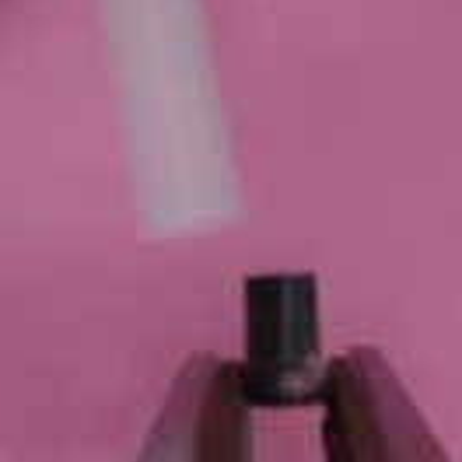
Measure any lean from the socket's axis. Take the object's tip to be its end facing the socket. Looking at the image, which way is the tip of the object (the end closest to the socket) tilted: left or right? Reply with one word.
right

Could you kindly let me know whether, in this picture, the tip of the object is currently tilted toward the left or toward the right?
The tip is tilted toward the right.

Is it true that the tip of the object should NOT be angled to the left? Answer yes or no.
no

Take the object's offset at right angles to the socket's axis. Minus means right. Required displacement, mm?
6.9 mm
